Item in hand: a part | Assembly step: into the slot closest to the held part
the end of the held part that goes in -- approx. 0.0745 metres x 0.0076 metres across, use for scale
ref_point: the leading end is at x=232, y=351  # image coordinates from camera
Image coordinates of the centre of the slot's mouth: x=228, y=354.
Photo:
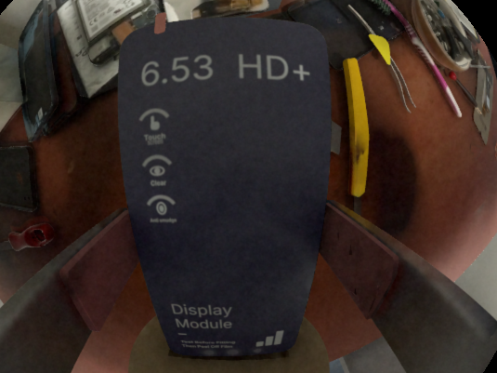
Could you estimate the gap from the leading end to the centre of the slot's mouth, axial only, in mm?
2.2 mm
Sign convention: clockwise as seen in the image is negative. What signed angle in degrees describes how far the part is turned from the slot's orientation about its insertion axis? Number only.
2
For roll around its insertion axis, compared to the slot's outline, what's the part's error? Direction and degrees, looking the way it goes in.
Counterclockwise 2°
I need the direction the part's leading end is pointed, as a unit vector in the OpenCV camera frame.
[0.02, 0.95, 0.32]
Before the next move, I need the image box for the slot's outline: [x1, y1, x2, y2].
[168, 346, 288, 360]
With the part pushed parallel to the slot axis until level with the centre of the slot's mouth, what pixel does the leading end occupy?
x=232, y=353
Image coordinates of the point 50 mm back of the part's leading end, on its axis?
x=230, y=296
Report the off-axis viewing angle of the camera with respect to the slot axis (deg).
31 degrees
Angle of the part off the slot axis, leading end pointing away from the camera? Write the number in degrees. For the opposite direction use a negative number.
0
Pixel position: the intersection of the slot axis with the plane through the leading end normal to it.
x=228, y=353
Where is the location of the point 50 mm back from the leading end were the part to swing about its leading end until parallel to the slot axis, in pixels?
x=231, y=295
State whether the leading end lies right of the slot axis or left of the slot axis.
Right
